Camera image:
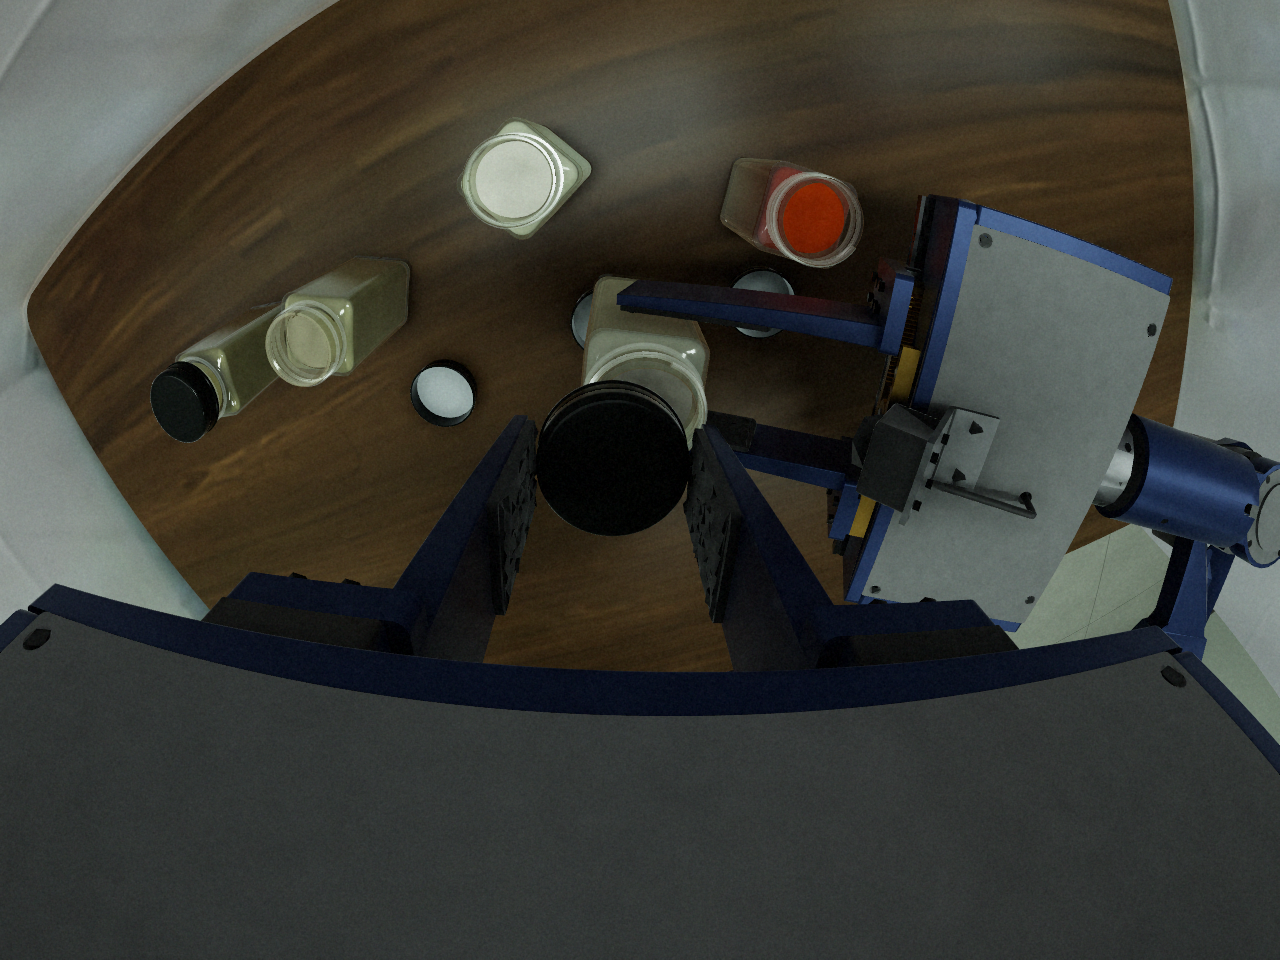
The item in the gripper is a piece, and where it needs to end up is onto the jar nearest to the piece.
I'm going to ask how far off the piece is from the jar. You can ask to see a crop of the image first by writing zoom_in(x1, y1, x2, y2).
zoom_in(480, 310, 760, 590)
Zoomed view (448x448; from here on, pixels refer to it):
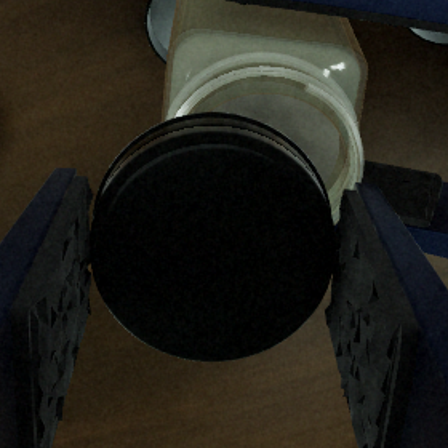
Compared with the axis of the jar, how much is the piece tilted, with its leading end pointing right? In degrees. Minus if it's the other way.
-1
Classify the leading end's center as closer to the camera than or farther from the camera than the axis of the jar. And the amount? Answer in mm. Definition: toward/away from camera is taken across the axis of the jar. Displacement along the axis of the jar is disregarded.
3 mm farther
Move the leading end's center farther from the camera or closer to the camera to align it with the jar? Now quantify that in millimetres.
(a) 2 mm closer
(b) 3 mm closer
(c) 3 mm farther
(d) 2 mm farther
b
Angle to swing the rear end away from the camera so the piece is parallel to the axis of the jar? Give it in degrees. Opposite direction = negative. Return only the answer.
10
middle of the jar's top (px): [264, 175]
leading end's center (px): [212, 228]
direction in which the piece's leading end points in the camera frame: [-0.05, -0.39, 0.92]
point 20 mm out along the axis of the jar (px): [270, 230]
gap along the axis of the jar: 13 mm
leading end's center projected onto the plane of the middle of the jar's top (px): [212, 193]
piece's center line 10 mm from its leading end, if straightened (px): [212, 259]
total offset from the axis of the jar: 10 mm
